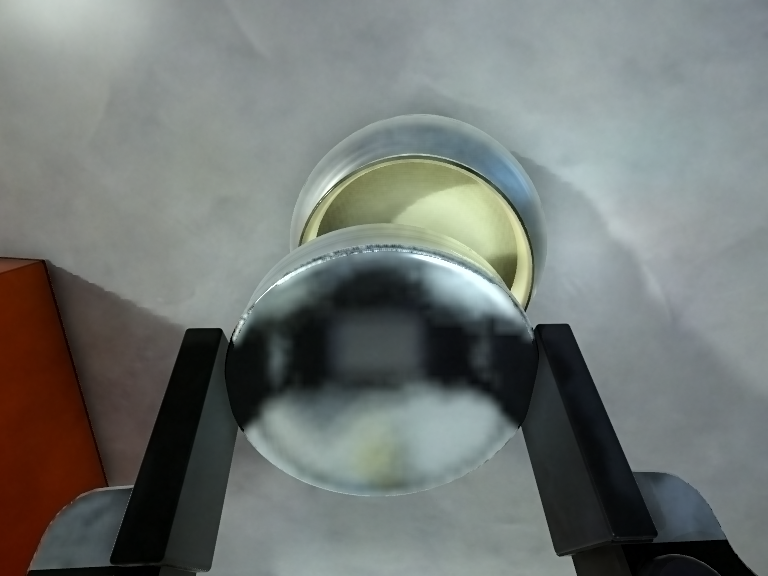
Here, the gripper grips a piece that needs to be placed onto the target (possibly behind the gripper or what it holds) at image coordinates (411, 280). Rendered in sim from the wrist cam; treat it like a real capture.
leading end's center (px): (382, 356)
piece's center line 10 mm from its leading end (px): (384, 384)
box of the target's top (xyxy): [294, 155, 533, 382]
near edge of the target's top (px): (433, 154)
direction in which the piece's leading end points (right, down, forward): [-0.04, -0.43, 0.90]
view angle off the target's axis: 19°
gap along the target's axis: 12.6 mm
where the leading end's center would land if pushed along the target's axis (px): (387, 331)
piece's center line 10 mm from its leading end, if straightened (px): (377, 381)

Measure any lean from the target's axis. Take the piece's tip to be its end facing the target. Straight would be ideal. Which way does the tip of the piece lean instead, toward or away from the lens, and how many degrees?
Toward the lens, 4°

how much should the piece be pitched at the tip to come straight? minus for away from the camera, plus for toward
-4°

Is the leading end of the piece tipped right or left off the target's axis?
left

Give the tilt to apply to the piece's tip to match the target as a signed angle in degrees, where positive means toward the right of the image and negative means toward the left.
+9°

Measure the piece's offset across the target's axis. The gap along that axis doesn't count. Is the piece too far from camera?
Yes

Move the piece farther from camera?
No
